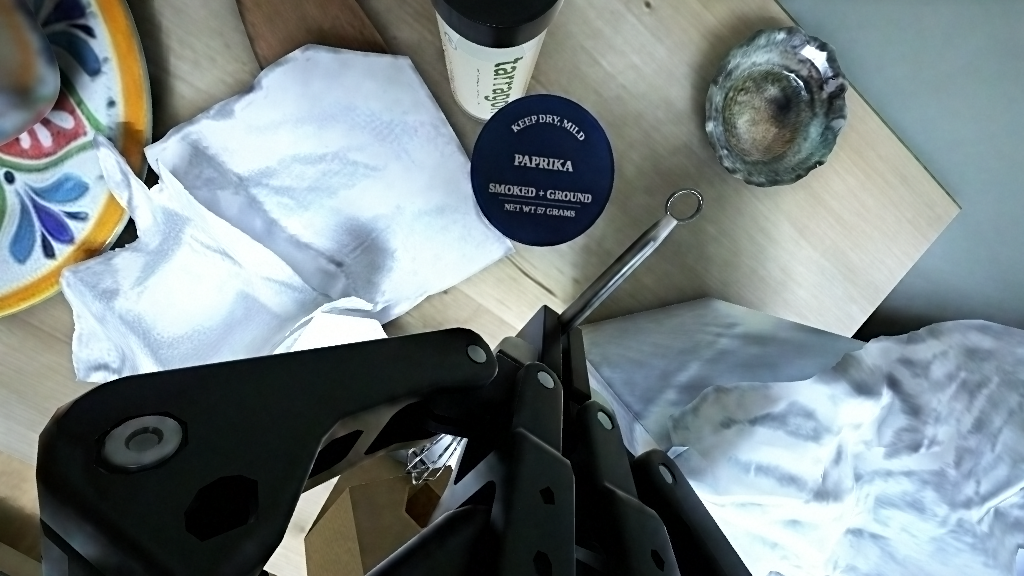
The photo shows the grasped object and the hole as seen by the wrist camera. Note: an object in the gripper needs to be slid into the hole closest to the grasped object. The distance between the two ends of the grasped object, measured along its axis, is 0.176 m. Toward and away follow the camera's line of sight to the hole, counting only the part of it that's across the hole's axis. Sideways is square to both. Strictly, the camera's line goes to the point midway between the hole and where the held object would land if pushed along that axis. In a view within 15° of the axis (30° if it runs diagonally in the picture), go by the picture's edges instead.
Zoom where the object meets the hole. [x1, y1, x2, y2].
[340, 400, 490, 550]
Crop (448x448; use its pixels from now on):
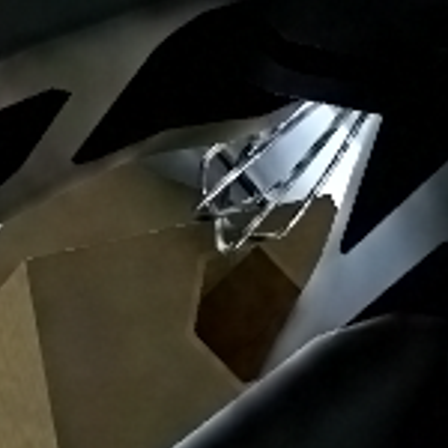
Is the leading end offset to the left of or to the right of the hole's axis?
left
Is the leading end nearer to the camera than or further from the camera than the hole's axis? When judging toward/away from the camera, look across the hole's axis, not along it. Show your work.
Leading end at (217, 220), hole at (252, 311)
Gap along the axis ≈ 4.7 mm
Pushed straight in, it lands at (203, 236)
Its miss has a component of 8.2 px further from the camera
Scale that way ≈ 5.31 px/mm
Offset = 8.2 / 5.31 = 1.5 mm
Final answer: further
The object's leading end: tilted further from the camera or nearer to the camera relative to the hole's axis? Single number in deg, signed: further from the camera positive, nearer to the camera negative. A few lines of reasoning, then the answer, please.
Leading end at (217, 220)
30 mm back along its center line: (302, 137)
If it were straight, that would be at (315, 115)
The difference has a component of 21.6 px nearer to the camera
At about 4.69 px/mm, that's 21.6 / 4.69 = 4.6 mm
Its tail end leans asin(4.6 / 30) = 9° that way, so its leading end points further from the camera
Final answer: 9
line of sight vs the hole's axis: 40°
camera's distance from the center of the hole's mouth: 20.2 cm
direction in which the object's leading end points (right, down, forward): [-0.58, 0.69, 0.44]
